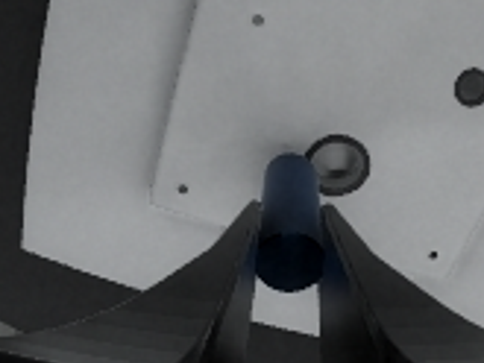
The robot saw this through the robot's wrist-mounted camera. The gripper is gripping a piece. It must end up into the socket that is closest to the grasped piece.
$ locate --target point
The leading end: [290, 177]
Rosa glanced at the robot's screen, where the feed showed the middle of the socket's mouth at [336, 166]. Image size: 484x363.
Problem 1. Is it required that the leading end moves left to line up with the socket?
no
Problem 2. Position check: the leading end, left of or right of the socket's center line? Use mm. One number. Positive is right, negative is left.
-14
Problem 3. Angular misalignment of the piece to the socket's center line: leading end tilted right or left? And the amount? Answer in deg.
1° left
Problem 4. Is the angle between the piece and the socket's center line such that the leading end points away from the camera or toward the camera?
away
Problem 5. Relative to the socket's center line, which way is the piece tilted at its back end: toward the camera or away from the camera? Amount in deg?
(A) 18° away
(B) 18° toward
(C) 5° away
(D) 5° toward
D
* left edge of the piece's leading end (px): [264, 179]
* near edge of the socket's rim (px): [335, 142]
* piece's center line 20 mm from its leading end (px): [290, 205]
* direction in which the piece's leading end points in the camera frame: [0.06, -0.24, 0.97]
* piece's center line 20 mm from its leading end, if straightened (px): [290, 211]
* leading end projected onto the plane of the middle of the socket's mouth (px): [290, 168]
